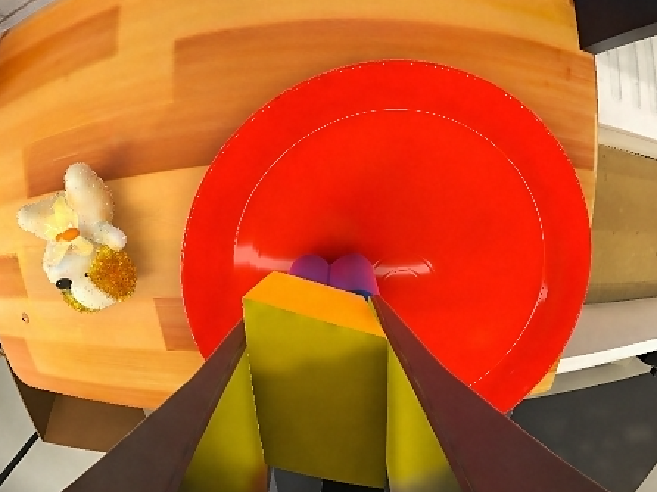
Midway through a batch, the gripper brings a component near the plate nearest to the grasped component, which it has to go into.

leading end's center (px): (321, 344)
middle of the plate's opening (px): (408, 304)
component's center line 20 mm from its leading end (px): (321, 370)
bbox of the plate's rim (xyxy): [184, 64, 588, 452]
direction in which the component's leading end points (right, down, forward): [-0.03, -0.13, 0.99]
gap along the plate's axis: 27.6 mm
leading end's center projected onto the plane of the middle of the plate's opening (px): (323, 306)
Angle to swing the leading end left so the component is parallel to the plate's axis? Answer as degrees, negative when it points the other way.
-4
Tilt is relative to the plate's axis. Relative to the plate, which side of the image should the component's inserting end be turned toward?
Right
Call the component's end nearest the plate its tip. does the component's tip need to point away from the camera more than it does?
no
